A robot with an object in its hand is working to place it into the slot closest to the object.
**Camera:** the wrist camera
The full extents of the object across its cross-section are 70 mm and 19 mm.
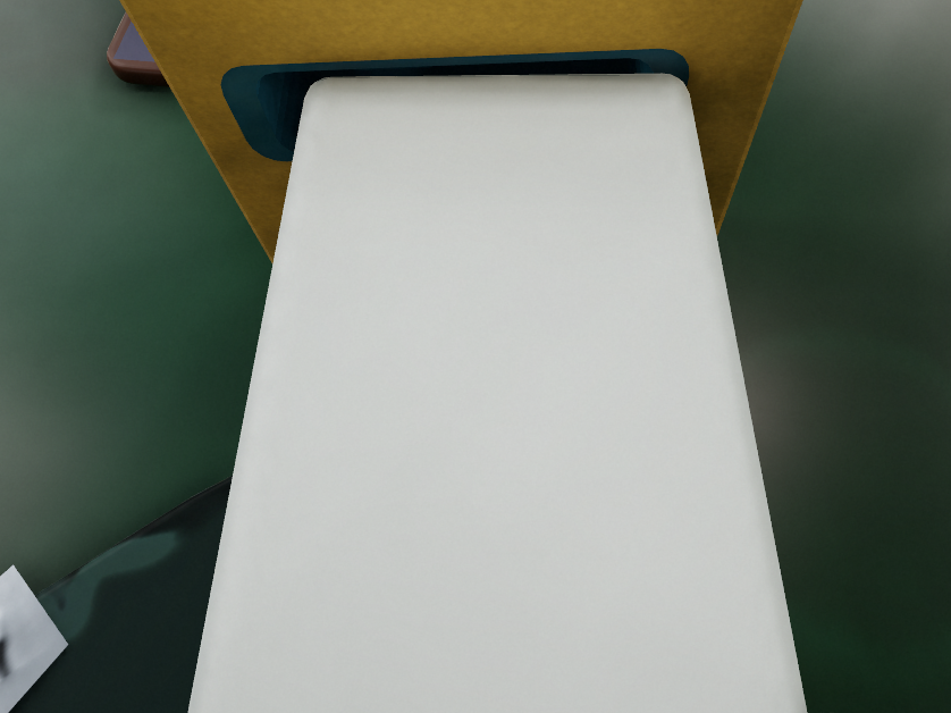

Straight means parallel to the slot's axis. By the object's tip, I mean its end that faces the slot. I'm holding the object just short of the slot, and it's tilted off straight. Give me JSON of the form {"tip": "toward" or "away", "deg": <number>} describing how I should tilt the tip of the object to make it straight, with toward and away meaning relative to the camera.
{"tip": "toward", "deg": 5.1}

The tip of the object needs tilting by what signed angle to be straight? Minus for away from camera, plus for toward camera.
+5.1°

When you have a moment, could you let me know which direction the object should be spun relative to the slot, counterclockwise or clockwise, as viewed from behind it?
Counterclockwise

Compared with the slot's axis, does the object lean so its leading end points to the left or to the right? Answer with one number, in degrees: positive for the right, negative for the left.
0.5

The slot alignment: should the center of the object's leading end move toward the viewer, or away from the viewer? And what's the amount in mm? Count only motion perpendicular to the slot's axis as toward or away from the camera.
3.9 mm away

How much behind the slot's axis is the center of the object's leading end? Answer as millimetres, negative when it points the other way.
-3.9

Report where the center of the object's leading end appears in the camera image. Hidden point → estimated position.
[496, 102]

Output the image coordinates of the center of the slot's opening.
[456, 110]

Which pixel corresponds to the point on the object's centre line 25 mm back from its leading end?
[496, 204]

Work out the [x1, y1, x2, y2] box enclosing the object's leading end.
[312, 67, 681, 134]

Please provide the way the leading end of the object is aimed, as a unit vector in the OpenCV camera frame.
[0.00, -0.83, 0.55]

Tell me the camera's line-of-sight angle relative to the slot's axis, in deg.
48.7

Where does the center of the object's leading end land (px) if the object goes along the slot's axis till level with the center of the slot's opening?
[496, 96]
